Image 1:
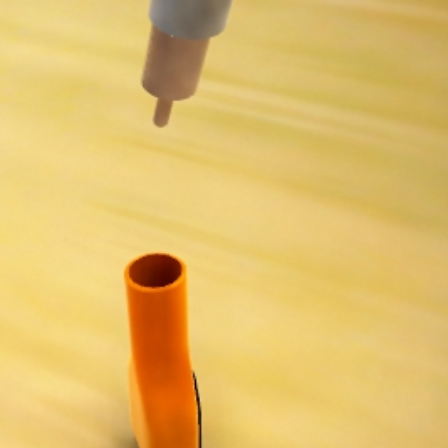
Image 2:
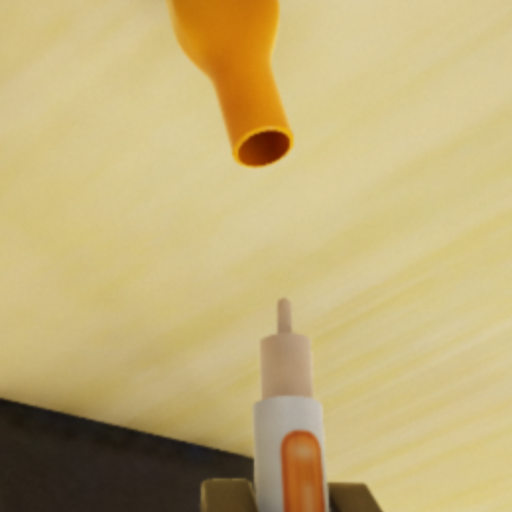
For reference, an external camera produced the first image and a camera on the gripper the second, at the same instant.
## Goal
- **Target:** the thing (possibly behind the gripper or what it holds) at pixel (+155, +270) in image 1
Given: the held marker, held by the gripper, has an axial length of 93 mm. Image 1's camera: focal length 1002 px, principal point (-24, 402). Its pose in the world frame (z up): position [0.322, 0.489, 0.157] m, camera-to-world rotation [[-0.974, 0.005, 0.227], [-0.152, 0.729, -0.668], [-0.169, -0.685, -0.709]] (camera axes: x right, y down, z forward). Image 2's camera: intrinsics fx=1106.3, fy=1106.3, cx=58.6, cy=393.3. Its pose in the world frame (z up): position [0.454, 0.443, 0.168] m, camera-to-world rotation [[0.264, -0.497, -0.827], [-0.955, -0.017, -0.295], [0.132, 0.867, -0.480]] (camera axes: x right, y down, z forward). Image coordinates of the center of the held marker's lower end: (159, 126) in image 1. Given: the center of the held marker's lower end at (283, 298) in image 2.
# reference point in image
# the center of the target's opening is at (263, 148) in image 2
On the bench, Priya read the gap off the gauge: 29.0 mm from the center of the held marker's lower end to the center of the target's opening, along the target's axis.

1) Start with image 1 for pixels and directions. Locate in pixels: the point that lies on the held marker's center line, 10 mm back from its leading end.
(172, 66)

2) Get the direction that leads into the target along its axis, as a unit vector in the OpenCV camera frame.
[0.17, 0.68, 0.71]

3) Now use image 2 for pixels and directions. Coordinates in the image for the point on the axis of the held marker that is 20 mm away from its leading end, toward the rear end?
(287, 421)

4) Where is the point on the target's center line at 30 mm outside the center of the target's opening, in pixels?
(306, 297)

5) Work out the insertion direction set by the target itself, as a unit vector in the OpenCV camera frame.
[-0.13, -0.87, 0.48]

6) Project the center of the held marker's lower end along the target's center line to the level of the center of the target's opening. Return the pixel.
(243, 155)

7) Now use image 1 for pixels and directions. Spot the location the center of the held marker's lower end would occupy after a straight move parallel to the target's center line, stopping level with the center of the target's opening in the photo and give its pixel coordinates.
(166, 281)

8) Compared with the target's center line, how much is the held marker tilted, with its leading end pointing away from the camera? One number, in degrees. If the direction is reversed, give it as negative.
7

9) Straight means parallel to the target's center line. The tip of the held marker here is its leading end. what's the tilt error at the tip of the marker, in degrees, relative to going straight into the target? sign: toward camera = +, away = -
-7°

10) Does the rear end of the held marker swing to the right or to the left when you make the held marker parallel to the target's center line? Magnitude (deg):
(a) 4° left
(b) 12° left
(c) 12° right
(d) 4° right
b

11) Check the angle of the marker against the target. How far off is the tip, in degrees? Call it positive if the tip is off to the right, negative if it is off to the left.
-12°

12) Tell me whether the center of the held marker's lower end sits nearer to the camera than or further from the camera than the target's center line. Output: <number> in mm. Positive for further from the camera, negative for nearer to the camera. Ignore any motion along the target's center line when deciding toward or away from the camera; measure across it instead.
-2.9
